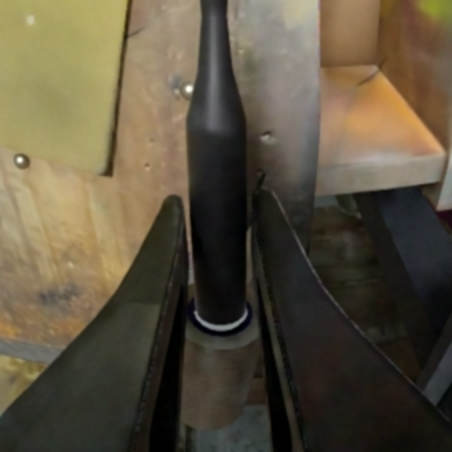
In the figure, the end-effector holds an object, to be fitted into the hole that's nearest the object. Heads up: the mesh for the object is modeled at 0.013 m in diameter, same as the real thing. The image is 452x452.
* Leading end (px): (221, 317)
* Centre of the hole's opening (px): (220, 311)
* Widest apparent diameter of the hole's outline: 60 px
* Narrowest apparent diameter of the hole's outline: 44 px
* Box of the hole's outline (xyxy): [190, 290, 249, 334]
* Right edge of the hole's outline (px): (249, 314)
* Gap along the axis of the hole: 1.6 mm
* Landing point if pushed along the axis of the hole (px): (220, 320)
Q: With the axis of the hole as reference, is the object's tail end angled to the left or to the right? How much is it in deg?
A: Left, 6 degrees
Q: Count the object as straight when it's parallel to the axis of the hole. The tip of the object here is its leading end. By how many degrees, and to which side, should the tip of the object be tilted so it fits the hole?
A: 6° to the left
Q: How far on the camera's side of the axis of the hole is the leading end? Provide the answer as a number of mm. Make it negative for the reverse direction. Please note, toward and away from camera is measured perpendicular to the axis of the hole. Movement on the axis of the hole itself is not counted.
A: +3.0
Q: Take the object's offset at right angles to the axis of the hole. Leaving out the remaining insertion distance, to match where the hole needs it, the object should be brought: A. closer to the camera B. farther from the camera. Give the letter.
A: B
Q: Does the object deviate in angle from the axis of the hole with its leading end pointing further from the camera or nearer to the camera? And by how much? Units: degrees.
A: Nearer, 7 degrees
